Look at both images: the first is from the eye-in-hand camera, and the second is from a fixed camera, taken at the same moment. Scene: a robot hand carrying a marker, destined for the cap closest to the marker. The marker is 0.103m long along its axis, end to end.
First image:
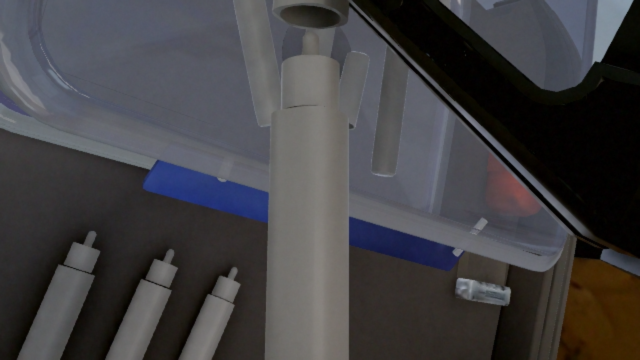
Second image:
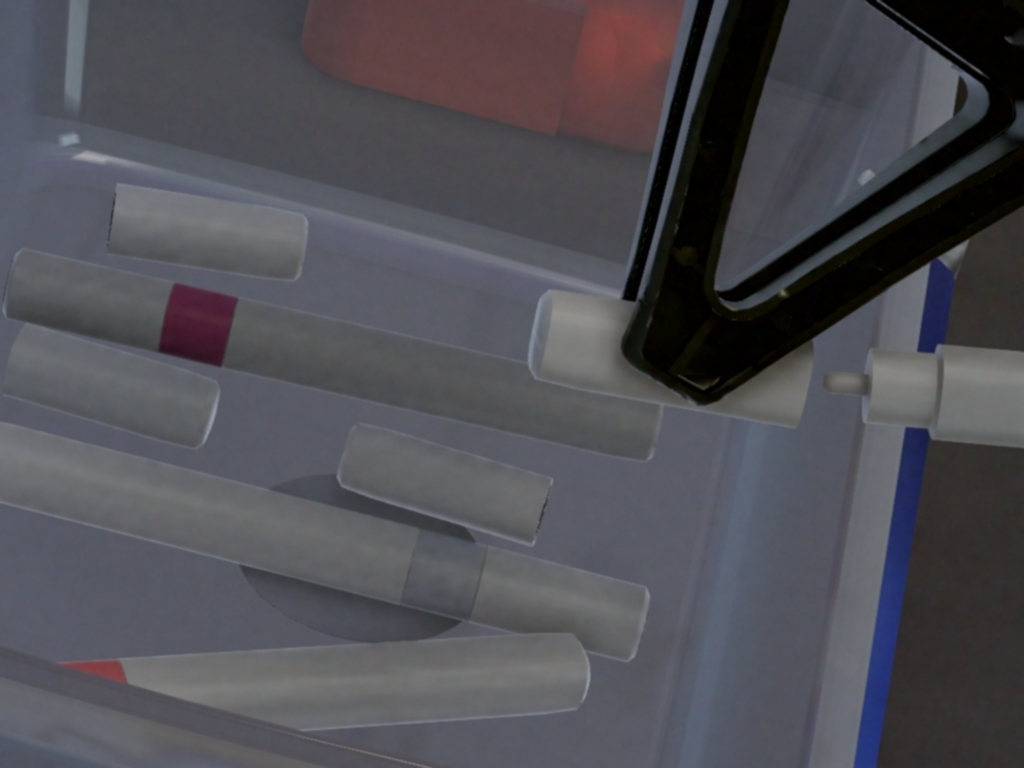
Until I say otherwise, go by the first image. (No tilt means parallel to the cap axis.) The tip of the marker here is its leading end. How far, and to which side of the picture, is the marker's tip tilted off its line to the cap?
4° to the left
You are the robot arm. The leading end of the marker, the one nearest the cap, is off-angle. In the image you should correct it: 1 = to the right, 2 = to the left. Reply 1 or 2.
1
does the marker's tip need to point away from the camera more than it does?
no
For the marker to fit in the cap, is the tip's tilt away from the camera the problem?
Yes
